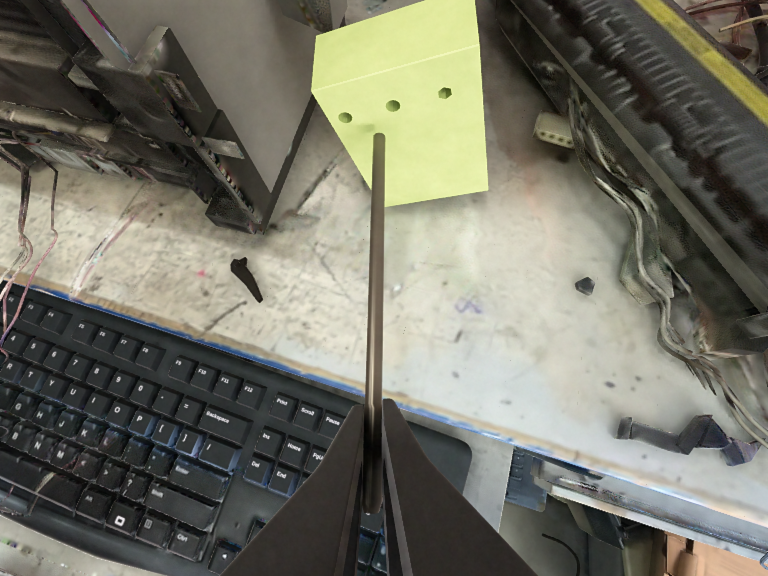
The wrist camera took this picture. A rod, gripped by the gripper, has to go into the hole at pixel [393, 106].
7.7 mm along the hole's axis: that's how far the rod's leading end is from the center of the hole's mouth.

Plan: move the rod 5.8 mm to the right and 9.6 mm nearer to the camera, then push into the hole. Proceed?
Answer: No. Swing the rod's back end 4° further from the camera, pivoting on its leading end. Then make that move, and push it straight in.
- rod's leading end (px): (379, 137)
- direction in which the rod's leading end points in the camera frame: [0.01, -0.92, 0.38]
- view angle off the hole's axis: 45°
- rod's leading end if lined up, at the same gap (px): (393, 120)
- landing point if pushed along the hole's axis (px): (379, 123)
